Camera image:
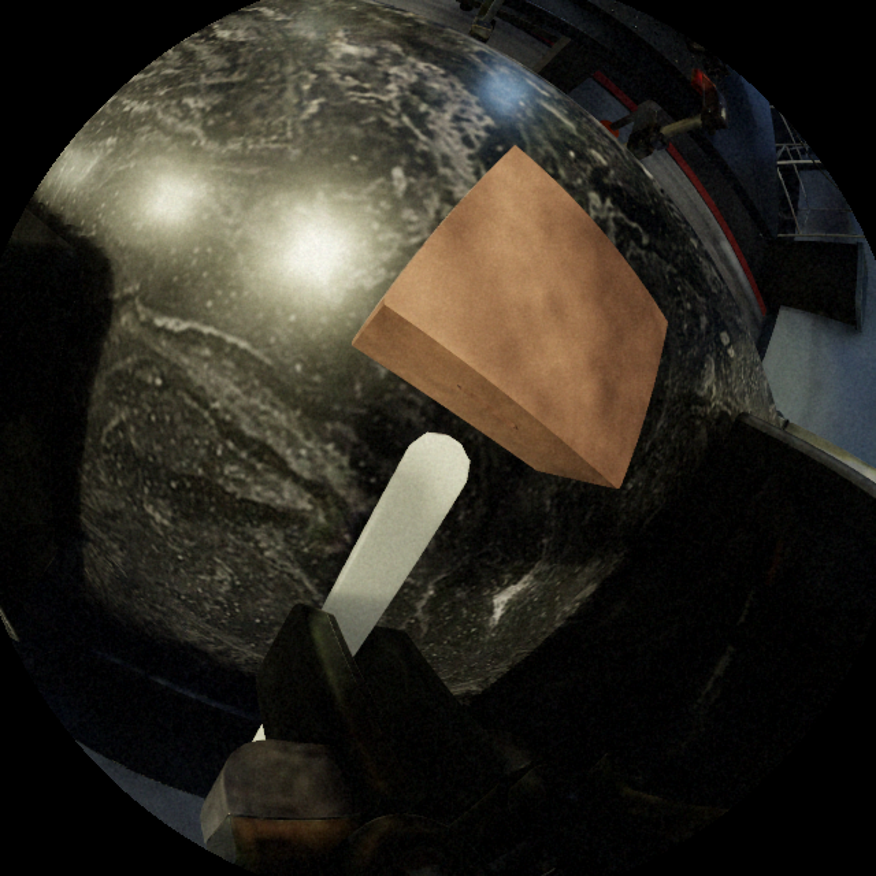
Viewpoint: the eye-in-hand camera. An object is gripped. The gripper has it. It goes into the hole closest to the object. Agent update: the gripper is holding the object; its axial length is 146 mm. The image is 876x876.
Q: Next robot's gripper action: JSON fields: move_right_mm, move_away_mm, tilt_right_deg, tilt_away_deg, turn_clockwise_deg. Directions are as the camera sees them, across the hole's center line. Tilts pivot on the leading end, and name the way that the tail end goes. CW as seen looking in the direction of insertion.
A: {"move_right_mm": 3.2, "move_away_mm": -5.9, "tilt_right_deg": 0, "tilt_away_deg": 0, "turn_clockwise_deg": 0}
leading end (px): [452, 439]
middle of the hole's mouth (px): [490, 408]
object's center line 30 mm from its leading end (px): [372, 584]
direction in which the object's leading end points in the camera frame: [0.48, -0.87, 0.14]
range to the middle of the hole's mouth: 5.3 cm
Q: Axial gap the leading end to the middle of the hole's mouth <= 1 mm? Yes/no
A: no
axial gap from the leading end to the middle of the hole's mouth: 6.4 mm
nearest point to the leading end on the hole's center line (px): [472, 442]
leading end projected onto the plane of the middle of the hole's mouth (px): [469, 408]
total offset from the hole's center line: 6.7 mm
